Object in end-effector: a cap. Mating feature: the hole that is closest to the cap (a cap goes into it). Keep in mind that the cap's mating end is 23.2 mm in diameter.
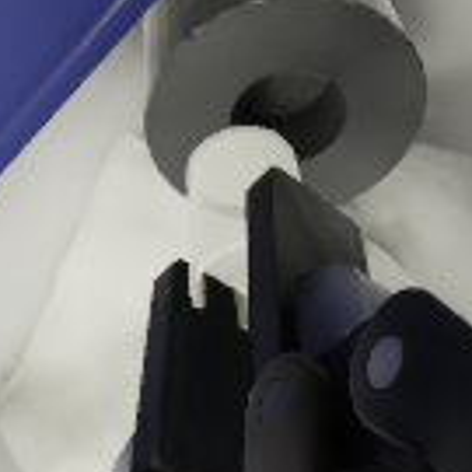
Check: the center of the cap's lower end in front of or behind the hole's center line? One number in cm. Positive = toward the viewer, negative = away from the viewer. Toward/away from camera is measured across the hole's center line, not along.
0.49
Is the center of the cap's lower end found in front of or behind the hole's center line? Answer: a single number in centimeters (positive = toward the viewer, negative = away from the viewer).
0.49
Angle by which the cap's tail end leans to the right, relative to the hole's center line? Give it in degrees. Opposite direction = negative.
-1.3
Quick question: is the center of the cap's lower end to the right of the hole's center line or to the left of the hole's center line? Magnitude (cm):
Left, 1.25 cm
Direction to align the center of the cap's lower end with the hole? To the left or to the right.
Right
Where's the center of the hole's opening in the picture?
(289,118)
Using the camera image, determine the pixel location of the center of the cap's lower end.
(241,165)
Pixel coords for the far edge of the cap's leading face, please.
(250,203)
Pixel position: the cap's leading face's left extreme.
(188,177)
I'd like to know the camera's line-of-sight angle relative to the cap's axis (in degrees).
44.6 degrees
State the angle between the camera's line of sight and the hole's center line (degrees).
41.5 degrees
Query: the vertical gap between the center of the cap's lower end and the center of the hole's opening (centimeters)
1.65 cm
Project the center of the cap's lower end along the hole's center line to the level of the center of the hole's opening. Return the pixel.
(233,114)
